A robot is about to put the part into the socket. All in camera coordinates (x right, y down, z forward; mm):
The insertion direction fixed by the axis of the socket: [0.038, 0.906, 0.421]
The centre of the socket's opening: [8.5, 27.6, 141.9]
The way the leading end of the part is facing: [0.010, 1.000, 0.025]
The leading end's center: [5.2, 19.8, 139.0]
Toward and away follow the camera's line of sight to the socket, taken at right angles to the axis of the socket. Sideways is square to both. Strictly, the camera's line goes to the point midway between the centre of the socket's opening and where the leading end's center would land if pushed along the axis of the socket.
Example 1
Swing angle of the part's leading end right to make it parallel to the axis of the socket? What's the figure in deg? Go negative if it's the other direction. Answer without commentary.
1
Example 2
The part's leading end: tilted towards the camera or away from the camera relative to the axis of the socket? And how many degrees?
24° towards
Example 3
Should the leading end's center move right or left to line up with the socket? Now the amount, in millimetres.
3 mm right
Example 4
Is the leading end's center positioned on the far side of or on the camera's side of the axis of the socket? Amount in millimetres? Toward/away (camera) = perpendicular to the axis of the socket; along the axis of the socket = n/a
1 mm to the far side
